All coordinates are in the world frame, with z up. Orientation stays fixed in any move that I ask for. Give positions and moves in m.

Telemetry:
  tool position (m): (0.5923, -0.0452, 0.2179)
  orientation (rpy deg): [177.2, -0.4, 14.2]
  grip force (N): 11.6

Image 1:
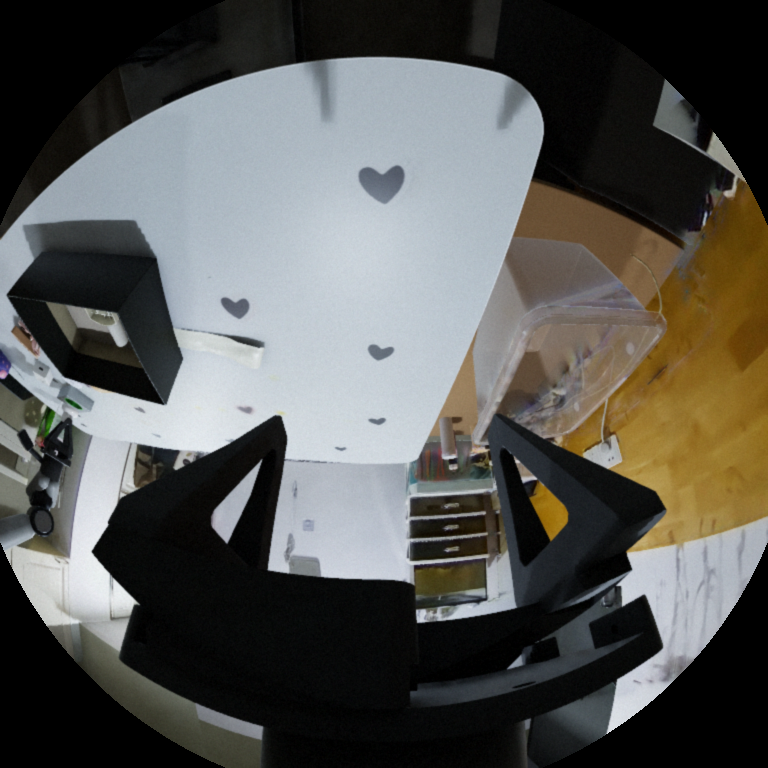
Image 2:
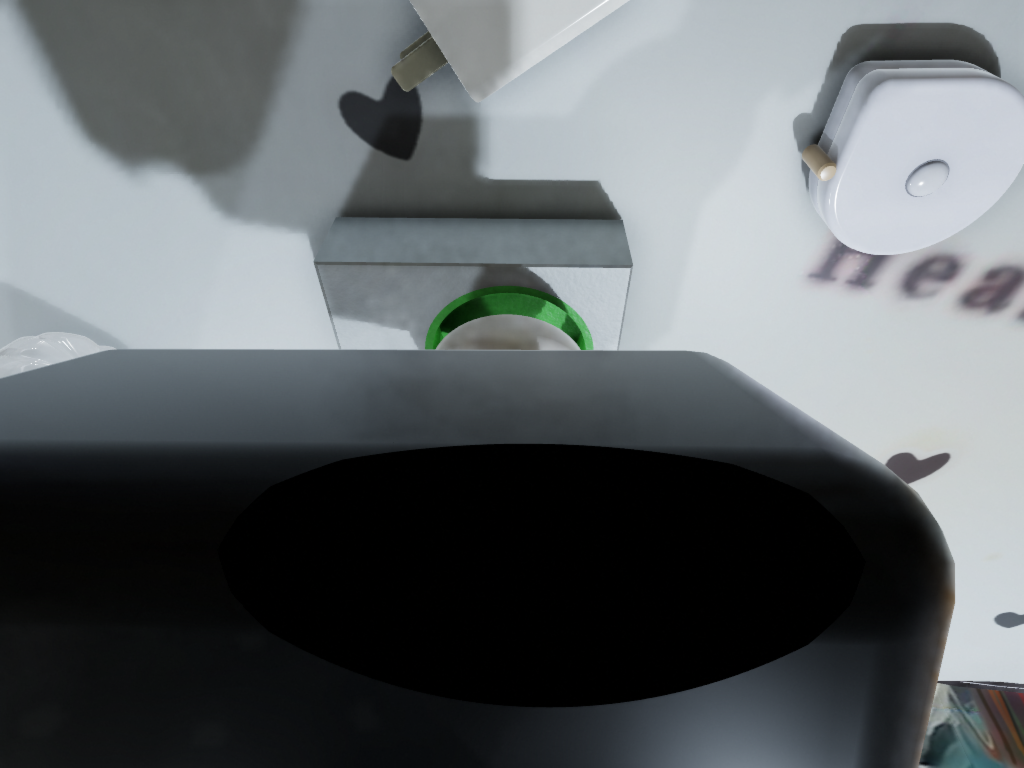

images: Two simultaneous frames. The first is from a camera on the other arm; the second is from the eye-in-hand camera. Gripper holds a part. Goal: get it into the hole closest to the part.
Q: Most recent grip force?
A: 11.6 N

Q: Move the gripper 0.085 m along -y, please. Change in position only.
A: (0.0000, -0.0850, 0.0000)
